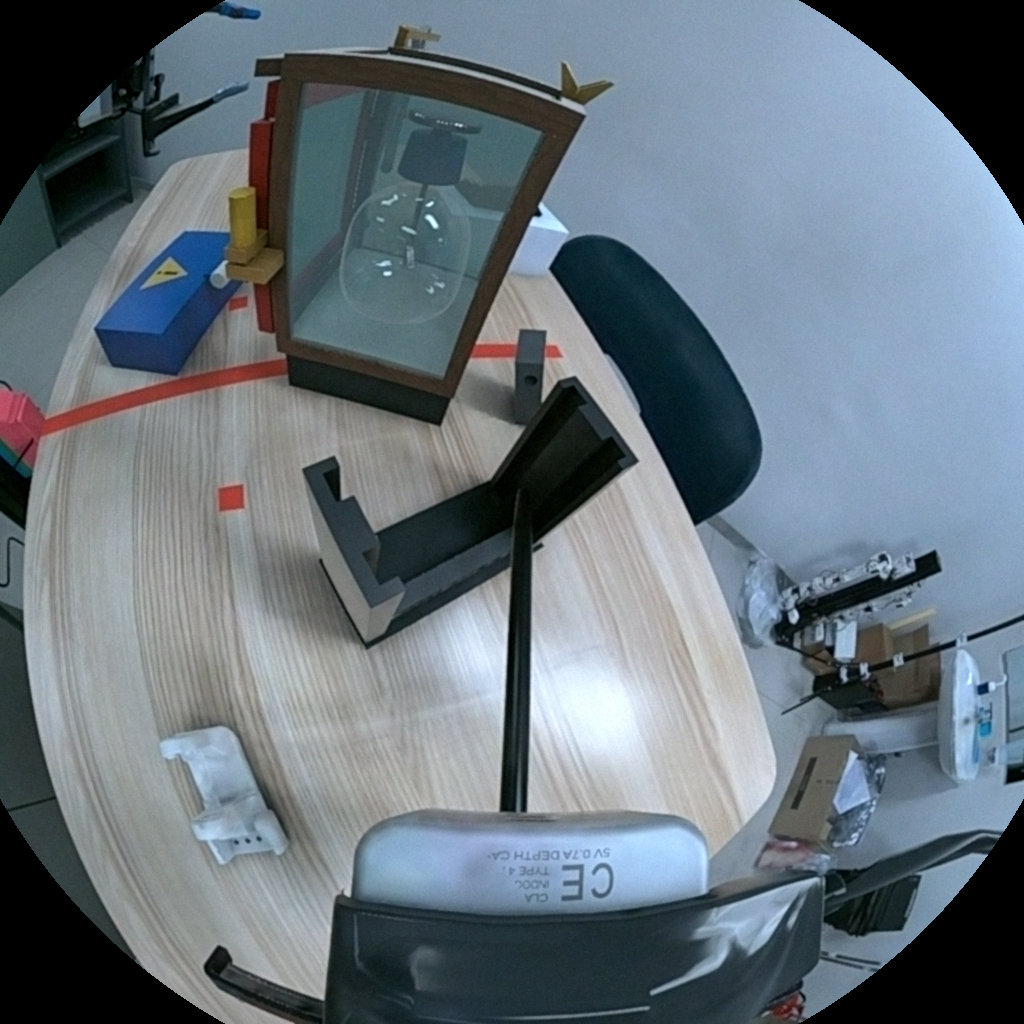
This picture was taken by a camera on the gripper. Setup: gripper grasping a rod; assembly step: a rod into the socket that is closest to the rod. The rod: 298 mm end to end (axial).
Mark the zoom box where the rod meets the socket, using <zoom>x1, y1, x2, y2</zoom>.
<zoom>390, 280, 640, 530</zoom>
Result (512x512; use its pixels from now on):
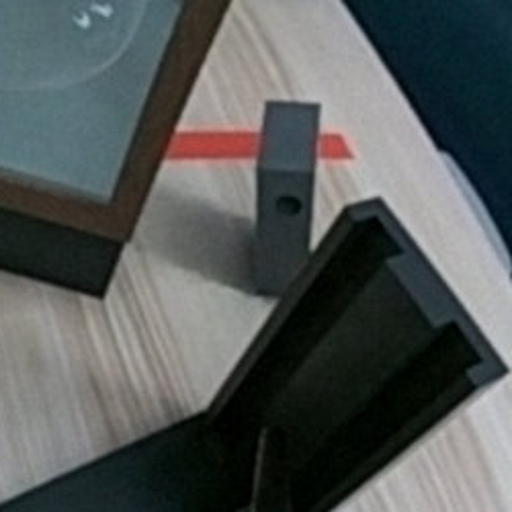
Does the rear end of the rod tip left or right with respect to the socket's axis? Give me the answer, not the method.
right
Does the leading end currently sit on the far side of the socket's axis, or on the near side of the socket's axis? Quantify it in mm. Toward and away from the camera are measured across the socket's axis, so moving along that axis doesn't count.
near side, 6.1 mm
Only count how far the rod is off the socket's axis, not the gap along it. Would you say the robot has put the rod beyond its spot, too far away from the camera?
No
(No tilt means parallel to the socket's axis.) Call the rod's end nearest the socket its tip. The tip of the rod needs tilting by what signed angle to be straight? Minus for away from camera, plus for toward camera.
+14°
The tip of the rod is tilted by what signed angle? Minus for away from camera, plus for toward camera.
-14°
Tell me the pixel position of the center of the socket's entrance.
(287, 206)
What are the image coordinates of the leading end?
(273, 430)
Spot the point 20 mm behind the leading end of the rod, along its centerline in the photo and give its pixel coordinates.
(272, 481)
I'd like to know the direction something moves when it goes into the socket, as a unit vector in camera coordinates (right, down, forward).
[0.10, -0.88, 0.45]
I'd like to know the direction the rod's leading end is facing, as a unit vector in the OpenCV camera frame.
[0.04, -0.76, 0.65]
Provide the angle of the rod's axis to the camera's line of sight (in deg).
46°
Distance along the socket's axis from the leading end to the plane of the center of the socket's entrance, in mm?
101.7 mm
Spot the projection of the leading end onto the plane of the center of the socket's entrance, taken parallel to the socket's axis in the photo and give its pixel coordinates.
(297, 195)
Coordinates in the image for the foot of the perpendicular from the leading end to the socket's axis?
(262, 438)
